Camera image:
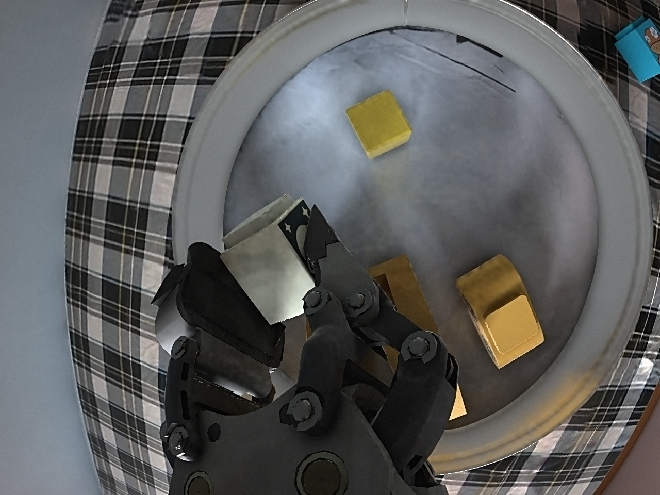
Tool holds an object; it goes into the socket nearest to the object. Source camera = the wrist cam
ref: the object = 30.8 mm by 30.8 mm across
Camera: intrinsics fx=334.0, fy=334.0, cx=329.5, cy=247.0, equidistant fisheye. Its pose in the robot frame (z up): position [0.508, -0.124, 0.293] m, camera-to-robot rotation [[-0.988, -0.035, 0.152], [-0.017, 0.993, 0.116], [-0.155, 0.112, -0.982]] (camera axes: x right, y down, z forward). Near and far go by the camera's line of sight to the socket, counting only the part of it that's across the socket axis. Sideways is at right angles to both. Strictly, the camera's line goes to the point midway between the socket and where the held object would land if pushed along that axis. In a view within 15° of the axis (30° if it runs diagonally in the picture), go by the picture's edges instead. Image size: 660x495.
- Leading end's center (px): (309, 294)
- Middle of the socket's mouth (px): (360, 308)
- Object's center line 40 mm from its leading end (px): (256, 217)
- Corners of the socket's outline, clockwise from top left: (326, 296), (385, 273), (400, 321), (332, 346)
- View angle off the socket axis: 44°
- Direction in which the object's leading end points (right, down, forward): [0.52, 0.81, 0.26]
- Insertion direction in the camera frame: [0.42, 0.71, 0.56]
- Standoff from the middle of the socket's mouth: 25 mm
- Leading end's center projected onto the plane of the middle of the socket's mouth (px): (333, 326)
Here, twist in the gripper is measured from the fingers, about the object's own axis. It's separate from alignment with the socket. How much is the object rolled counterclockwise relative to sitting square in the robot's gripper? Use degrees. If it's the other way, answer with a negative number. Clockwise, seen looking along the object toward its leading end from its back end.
-10
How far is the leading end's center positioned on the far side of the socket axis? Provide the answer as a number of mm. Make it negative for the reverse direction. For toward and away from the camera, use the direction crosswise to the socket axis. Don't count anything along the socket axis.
0
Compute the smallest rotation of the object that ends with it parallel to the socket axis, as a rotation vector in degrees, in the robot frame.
[-15, -11, -5]
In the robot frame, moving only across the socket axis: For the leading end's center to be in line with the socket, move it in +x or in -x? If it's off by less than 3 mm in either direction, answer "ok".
-x
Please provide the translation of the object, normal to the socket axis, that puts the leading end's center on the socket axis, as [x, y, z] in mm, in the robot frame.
[-12.5, -8.9, -4.6]
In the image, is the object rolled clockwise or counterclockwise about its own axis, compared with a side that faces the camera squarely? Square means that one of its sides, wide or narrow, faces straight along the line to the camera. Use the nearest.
Clockwise
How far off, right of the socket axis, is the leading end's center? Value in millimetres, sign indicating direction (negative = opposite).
-16
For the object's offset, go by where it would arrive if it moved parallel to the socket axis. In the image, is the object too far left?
Yes
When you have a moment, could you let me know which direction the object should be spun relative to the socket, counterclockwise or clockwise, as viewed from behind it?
Counterclockwise
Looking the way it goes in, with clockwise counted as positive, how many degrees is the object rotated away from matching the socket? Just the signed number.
+12
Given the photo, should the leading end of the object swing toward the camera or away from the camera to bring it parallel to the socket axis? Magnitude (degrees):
Away, 19°
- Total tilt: 19°
